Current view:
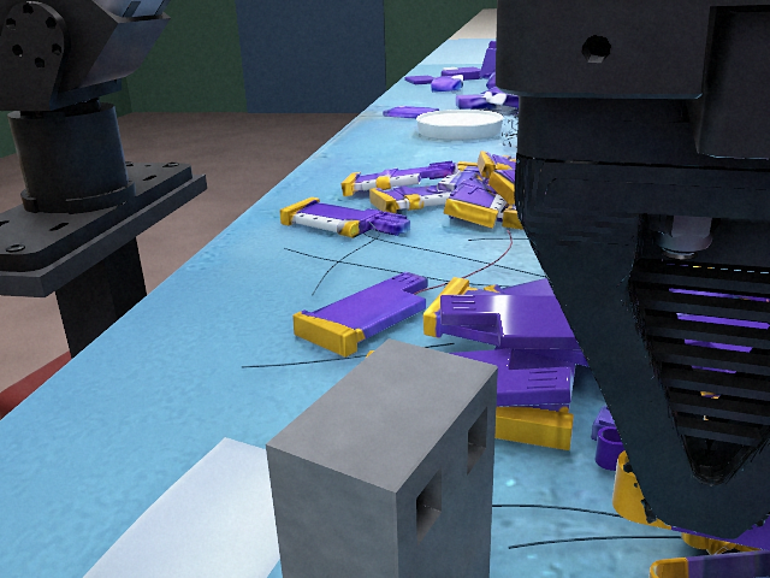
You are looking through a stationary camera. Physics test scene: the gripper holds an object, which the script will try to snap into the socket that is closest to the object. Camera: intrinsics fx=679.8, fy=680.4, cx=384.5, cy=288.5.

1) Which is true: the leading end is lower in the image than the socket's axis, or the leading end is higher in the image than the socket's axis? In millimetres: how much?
higher, 0.4 mm
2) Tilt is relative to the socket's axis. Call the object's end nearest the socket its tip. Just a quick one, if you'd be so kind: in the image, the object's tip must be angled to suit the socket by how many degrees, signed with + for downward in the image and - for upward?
-6°
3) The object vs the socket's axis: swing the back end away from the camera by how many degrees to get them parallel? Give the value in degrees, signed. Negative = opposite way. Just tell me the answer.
-8
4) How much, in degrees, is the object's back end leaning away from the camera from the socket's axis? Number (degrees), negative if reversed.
8
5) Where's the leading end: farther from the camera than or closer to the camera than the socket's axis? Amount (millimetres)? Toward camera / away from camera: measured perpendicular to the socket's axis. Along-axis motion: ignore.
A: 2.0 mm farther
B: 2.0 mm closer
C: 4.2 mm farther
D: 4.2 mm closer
D
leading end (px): x=614, y=480
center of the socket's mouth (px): x=477, y=440
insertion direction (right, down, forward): [-0.86, -0.18, 0.47]
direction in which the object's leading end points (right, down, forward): [-0.94, -0.11, 0.32]
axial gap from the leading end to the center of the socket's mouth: 31.0 mm
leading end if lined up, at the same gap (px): x=616, y=483
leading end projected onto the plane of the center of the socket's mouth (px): x=472, y=436
